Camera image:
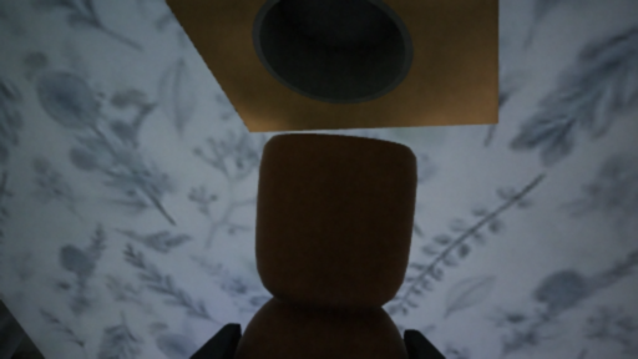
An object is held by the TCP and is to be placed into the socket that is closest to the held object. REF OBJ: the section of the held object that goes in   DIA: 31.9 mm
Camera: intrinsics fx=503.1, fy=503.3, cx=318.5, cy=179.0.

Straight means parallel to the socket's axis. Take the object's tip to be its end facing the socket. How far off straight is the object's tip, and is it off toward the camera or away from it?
28°, toward the camera
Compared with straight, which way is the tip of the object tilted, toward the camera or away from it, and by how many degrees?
Toward the camera, 28°
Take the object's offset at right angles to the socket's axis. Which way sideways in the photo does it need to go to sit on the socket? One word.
left
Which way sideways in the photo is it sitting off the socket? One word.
right
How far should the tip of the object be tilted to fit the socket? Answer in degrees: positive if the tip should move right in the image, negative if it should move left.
+7°
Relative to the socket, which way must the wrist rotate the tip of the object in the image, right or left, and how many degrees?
Right, 7 degrees
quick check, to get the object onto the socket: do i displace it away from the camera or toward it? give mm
toward the camera, 1 mm
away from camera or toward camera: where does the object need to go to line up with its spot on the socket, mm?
toward camera, 1 mm
